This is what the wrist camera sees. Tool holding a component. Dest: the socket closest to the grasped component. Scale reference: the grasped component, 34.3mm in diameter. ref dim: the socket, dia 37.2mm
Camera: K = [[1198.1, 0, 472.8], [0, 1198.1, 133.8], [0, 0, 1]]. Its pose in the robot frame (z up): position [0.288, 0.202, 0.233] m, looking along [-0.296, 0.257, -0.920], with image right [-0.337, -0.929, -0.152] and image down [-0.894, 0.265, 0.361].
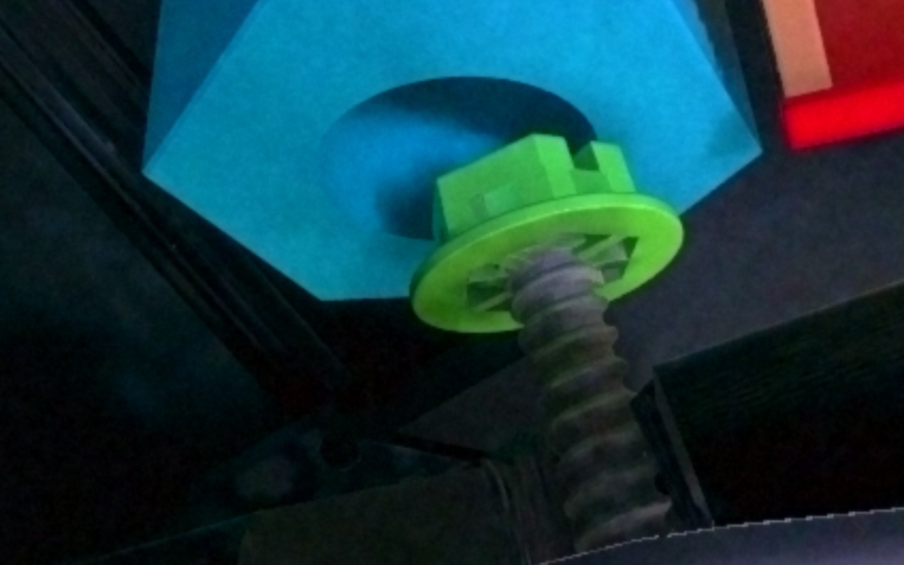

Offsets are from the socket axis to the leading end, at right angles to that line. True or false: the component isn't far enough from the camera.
True
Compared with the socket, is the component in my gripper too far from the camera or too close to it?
It's too close to the camera.
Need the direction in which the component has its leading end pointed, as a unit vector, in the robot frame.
[0.69, 0.12, -0.71]
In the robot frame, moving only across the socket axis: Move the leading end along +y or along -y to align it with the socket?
+y
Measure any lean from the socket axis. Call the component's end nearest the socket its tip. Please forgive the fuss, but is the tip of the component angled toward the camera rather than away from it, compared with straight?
Yes
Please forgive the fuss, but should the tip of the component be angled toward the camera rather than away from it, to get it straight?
No
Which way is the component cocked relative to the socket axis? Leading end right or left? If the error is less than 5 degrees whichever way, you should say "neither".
Left
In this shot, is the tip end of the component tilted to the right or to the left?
It's tilted to the left.
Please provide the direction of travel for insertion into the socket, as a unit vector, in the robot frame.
[0.57, 0.00, -0.82]
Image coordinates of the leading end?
(522, 184)
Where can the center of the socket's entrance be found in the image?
(457, 166)
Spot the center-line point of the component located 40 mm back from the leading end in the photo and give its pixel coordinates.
(614, 494)
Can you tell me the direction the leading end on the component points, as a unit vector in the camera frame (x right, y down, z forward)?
[-0.24, -0.84, 0.48]
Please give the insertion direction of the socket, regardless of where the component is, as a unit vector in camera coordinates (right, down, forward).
[-0.07, -0.80, 0.59]
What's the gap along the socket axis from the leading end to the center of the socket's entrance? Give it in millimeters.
4.7 mm
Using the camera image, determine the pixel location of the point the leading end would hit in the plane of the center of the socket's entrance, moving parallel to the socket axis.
(519, 155)
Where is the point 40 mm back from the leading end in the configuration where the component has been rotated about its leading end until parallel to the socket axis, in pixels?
(555, 492)
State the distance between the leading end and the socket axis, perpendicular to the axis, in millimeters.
8.2 mm
